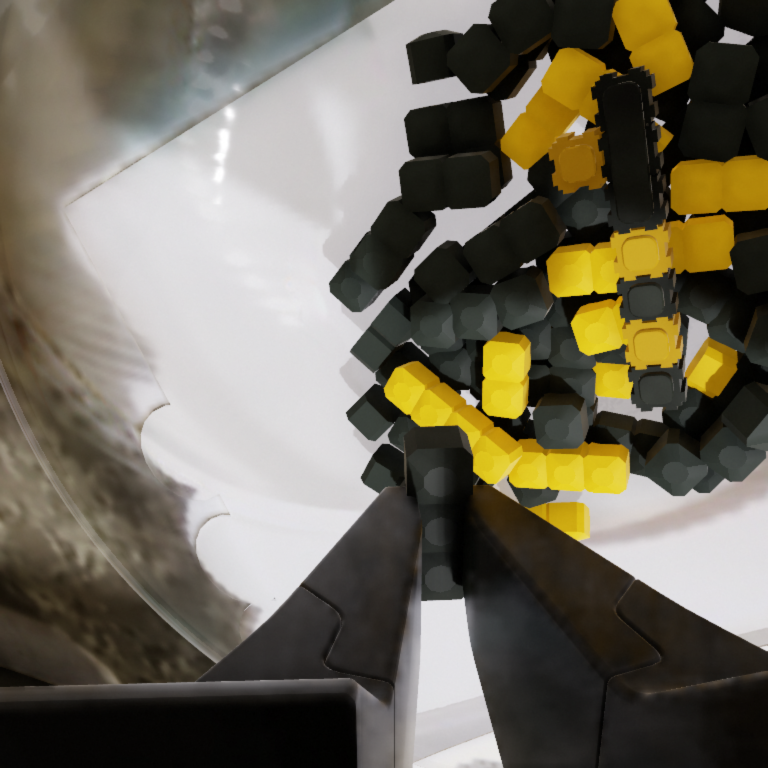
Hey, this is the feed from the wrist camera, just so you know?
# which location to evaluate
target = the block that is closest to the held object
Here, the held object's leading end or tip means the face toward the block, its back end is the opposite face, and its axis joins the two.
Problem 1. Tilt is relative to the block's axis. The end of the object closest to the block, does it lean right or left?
It leans left.
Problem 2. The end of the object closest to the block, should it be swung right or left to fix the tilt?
It should be swung right.
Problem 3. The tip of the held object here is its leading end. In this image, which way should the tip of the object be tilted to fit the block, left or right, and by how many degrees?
Right, 23 degrees
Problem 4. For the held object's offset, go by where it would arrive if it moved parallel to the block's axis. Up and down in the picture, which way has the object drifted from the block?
Down
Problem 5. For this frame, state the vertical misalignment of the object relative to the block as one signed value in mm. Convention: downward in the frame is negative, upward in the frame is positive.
-2 mm
